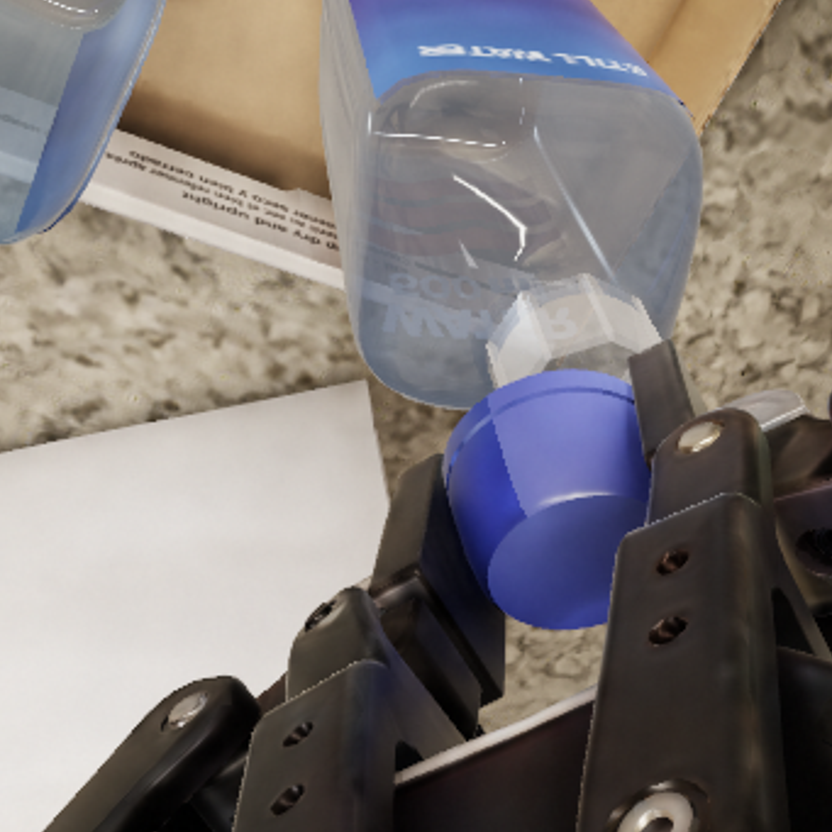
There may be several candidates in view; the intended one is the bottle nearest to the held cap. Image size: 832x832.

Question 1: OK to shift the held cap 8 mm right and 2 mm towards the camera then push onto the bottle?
No. Tilt the held cap's tail end 2 deg right and 4 deg towards the camera, pivoting on its leading end. Then make that move, and guide it straight on.
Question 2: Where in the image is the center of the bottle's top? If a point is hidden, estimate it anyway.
[595, 410]
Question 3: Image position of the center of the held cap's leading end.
[553, 454]
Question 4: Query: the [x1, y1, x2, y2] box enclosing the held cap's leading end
[441, 365, 661, 532]
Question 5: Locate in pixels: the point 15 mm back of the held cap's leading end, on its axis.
[574, 529]
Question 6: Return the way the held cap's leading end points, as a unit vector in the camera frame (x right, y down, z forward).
[-0.19, -0.64, 0.74]
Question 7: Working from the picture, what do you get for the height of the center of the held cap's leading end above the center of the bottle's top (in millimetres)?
3
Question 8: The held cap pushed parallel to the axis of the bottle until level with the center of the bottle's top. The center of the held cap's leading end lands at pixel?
[548, 440]
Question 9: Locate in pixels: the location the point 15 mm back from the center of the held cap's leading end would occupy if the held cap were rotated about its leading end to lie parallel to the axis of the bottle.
[576, 523]
